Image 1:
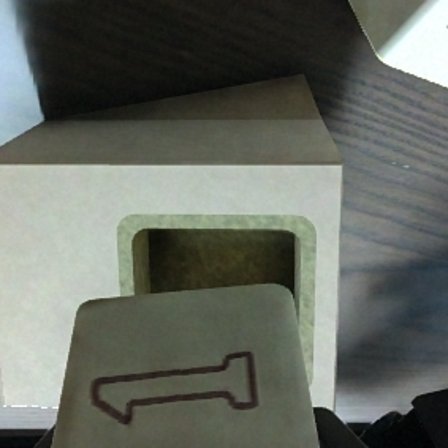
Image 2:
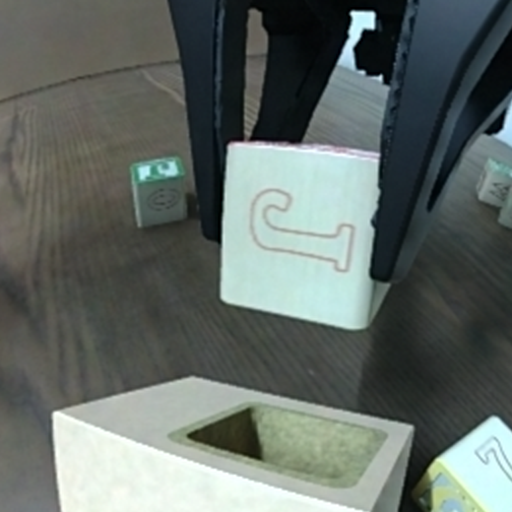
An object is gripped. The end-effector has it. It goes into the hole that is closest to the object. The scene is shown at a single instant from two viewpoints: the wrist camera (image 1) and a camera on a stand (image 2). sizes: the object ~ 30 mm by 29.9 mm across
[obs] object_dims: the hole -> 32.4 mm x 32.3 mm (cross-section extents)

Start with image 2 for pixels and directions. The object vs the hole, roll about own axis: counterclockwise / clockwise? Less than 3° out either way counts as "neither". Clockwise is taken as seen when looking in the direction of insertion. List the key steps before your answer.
Across its leading end, its midline runs from [249, 278] to [380, 305]
Matched to the hole, that would run from [251, 277] to [379, 307]
So it's rolled about 5° counterclockwise
Answer: Counterclockwise

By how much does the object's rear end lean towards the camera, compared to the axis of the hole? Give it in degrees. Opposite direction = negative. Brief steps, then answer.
If it were straight, the object would be seen about 90° from end-on
It's seen about 69° from end-on
Its rear end leans 90 - 69 = 21° towards the camera, so its leading end points away from the camera
Answer: +21

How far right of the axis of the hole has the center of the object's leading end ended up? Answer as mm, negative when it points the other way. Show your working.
Leading end at [312, 290], hole at [287, 435]
Gap along the axis ≈ 30.2 mm
Pushed straight in, it lands at [293, 426]
Its miss has a component of 5.0 px right
Scale that way ≈ 4.59 px/mm
Offset = 5.0 / 4.59 = 1.1 mm
Answer: +1.1

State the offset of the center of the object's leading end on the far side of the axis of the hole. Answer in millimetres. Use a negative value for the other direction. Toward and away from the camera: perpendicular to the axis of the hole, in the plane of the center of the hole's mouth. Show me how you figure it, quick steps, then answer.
Image 2: leading end at [312, 290], hole at [287, 435]
Image 1: leading end at [193, 359], hole at [216, 306]
Let g be the gap along the axis, d the offset away from image 2's camera, and s the offset to the right in image 2
s ≈ 1.1 mm
In image 2 it looks 30.7 mm out along the axis: 0.95 g + 0.33 d = 30.7
In image 1 it looks 8.1 mm out along the axis: 0.46 g - 0.78 d - 0.42 s = 8.1
Solving: g = 30.0 mm, d = 6.7 mm
Answer: +6.7

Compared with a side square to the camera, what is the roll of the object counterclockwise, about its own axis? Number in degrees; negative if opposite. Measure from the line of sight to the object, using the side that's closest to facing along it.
-16

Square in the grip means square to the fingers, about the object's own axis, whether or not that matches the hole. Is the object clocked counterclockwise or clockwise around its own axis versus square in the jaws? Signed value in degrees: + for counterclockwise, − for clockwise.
+6
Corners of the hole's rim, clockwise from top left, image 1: [130, 227], [301, 229], [298, 382], [138, 377]
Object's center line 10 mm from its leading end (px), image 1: [194, 420]
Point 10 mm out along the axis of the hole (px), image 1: [212, 332]
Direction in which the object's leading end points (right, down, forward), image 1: [-0.01, -0.58, 0.81]
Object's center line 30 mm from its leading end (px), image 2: [329, 149]
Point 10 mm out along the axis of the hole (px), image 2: [293, 389]
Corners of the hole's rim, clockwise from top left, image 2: [179, 436], [255, 404], [377, 432], [339, 482]
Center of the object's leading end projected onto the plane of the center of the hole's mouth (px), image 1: [208, 275]

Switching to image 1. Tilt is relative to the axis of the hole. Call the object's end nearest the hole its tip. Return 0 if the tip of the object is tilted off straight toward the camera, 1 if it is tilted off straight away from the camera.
0
